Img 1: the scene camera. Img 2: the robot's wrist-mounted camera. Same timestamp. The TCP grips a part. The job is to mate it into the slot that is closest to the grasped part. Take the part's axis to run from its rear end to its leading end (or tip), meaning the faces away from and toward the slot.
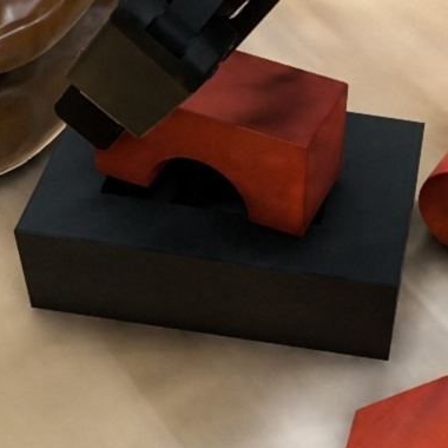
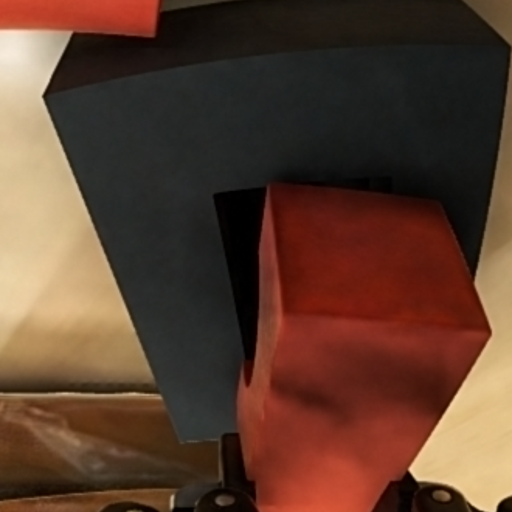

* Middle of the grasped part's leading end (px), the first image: [220, 173]
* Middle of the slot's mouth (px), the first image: [221, 173]
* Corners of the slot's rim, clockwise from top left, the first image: [129, 124], [337, 155], [320, 225], [99, 192]
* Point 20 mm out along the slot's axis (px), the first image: [220, 127]
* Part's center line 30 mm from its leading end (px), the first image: [219, 100]
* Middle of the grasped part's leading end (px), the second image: [324, 313]
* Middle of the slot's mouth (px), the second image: [311, 307]
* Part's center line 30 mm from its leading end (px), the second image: [338, 415]
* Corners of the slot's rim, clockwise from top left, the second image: [212, 193], [392, 176], [376, 389], [252, 400]
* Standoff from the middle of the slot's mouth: 3 mm
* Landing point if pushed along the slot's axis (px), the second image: [322, 305]
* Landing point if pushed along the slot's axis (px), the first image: [221, 178]

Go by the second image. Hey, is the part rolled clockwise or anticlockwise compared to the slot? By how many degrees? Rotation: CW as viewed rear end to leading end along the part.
Clockwise, 12.3 deg

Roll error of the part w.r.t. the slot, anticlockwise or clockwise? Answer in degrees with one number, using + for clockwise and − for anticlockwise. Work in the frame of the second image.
12.3

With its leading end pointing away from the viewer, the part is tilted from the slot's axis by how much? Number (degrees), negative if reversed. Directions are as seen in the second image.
0.8

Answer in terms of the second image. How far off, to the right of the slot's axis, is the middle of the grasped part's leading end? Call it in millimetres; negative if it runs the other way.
3

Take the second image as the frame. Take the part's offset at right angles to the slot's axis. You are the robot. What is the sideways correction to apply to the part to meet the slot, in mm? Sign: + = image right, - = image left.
-3 mm

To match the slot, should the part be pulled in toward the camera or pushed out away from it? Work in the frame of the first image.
Pushed out

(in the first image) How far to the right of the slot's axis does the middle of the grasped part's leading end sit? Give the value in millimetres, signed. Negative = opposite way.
0
